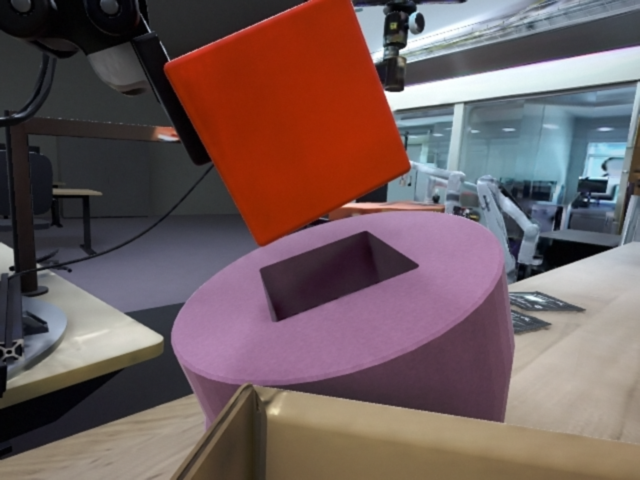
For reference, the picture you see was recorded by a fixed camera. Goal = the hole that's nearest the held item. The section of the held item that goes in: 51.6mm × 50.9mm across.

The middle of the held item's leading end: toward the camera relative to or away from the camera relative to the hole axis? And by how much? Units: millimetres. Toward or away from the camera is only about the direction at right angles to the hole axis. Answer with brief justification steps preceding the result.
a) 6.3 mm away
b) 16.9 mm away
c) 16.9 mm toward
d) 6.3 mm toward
Leading end at x=319, y=198, hole at x=328, y=267
Gap along the axis ≈ 29.2 mm
Pushed straight in, it lands at x=340, y=271
Its miss has a component of 6.6 px toward the camera
Scale that way ≈ 1.04 px/mm
Offset = 6.6 / 1.04 = 6.3 mm
So: d

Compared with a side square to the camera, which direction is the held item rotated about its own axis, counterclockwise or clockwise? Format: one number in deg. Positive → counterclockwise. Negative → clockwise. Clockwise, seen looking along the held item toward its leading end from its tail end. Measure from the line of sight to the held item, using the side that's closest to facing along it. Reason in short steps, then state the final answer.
Across its leading end, its midline runs from x=254, y=231 to x=381, y=167
Square to the camera, that would run from x=254, y=229 to x=385, y=168
So it's rolled about 9° counterclockwise
So: 9

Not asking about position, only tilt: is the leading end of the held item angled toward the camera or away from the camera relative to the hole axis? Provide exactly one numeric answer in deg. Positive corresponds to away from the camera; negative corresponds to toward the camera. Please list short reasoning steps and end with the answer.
If it were straight, the held item would be seen about 77° from end-on
It's seen about 78° from end-on
Its tail end leans 78 - 77 = 1° away from the camera, so its leading end points toward the camera
So: -1

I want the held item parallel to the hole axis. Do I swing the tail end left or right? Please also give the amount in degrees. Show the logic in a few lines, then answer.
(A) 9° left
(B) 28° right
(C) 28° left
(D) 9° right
Leading end at x=319, y=198
50 mm back along its center line: x=253, y=57
If it were straight, that would be at x=275, y=47
The difference has a component of 23.7 px left
At about 3.19 px/mm, that's 23.7 / 3.19 = 7.4 mm
Its tail end leans asin(7.4 / 50) = 9° that way, so its leading end points right
So: D

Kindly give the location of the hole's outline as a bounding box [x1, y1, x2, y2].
[258, 230, 421, 323]

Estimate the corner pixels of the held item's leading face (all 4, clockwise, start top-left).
x=250, y=219, x=358, y=164, x=414, y=170, x=260, y=250

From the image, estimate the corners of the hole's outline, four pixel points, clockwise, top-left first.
x=258, y=268, x=366, y=230, x=421, y=266, x=272, y=323

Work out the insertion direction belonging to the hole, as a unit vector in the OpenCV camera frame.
[0.27, 0.91, 0.32]

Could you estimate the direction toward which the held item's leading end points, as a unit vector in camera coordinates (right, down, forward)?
[0.41, 0.86, 0.30]

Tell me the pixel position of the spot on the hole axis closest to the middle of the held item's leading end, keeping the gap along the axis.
x=307, y=198
